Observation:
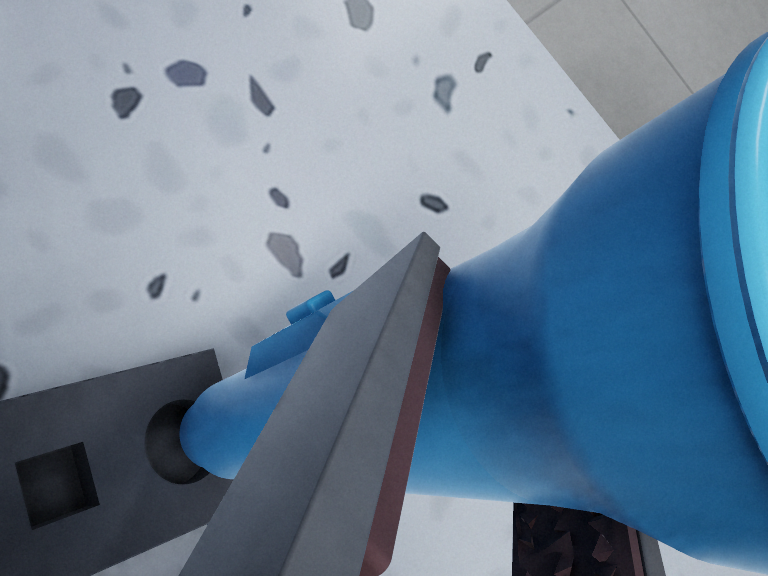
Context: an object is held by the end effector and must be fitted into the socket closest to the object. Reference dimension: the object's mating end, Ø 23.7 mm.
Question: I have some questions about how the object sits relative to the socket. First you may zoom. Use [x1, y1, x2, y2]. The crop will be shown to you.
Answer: [70, 276, 370, 576]
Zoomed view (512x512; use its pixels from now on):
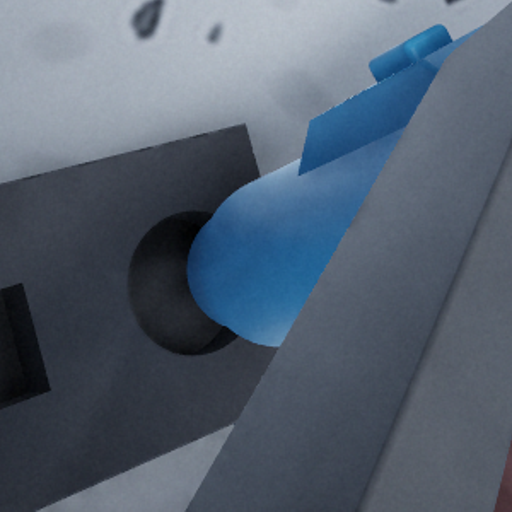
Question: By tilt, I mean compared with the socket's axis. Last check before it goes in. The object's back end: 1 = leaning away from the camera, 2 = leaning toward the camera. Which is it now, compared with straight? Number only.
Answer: 2
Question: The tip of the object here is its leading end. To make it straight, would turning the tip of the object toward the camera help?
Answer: Yes
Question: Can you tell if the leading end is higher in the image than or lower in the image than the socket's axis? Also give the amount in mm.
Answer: Higher, 1 mm
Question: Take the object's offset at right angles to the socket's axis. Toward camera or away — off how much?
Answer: 9 mm away from the camera.
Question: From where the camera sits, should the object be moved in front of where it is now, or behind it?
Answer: in front
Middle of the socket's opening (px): [196, 282]
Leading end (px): [246, 267]
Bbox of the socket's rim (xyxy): [127, 210, 260, 355]
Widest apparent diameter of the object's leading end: 124 px
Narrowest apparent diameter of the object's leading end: 118 px
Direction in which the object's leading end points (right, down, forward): [-0.49, 0.23, 0.84]
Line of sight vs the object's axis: 17 degrees
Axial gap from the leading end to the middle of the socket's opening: 3 mm
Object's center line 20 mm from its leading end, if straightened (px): [301, 254]
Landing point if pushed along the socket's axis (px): [239, 269]
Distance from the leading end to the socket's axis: 9 mm
